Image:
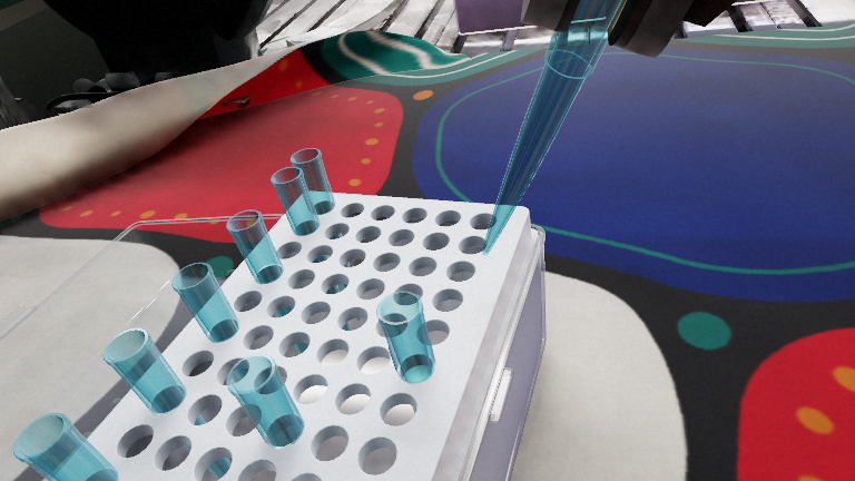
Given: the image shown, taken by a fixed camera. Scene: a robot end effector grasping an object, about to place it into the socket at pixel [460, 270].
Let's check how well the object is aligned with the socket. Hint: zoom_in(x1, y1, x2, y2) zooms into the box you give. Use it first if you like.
zoom_in(390, 140, 590, 340)
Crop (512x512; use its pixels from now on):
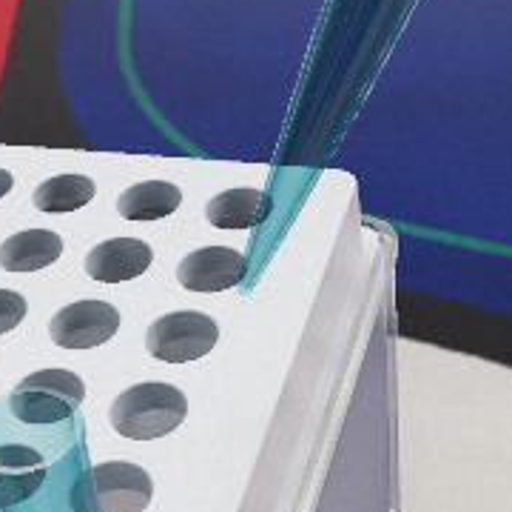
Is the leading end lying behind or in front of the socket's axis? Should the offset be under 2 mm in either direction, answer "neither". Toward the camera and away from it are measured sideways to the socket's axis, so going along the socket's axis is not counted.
In front
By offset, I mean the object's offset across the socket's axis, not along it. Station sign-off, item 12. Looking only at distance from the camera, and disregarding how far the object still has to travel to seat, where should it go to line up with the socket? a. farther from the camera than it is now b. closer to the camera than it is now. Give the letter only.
a
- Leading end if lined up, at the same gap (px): (168, 264)
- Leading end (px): (242, 291)
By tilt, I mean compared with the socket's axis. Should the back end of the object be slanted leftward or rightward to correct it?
It should be slanted leftward.
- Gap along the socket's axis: 9 mm
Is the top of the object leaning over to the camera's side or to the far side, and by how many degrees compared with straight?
To the camera's side, 13 degrees.
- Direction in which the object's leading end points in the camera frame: [-0.19, 0.62, 0.76]
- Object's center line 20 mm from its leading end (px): (307, 142)
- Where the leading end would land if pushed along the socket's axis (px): (252, 363)
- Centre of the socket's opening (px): (181, 335)
